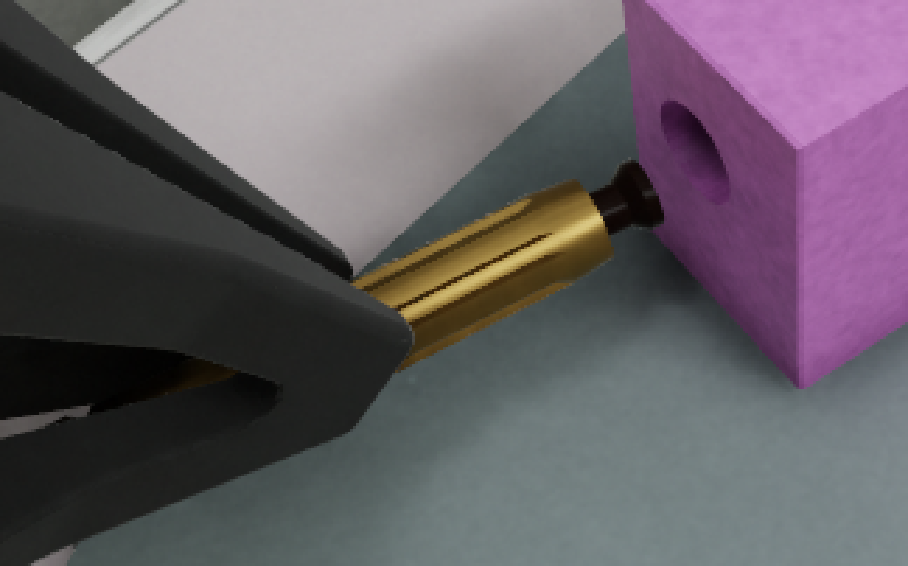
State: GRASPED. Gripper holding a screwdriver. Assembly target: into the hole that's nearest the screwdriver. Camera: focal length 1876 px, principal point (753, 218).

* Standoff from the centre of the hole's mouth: 6 mm

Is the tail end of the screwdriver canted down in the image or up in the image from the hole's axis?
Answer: Up

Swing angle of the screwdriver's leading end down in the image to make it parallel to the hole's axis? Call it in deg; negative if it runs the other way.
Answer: -4
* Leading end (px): (649, 190)
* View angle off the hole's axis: 69°
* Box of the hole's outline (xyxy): [660, 99, 730, 204]

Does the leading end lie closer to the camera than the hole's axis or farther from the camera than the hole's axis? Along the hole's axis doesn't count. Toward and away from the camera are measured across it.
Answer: Farther

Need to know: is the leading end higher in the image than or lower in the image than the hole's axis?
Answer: Lower

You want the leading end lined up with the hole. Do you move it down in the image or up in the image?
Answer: Up
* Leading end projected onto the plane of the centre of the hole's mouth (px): (694, 163)
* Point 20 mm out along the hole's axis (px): (539, 242)
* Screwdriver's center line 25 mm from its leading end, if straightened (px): (450, 305)
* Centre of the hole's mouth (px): (694, 152)

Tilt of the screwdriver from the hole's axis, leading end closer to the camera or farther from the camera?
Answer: Closer

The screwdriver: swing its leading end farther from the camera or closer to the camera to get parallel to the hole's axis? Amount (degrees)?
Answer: Farther, 6°
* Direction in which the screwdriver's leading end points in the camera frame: [0.86, -0.44, 0.27]
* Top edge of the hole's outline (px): (665, 100)
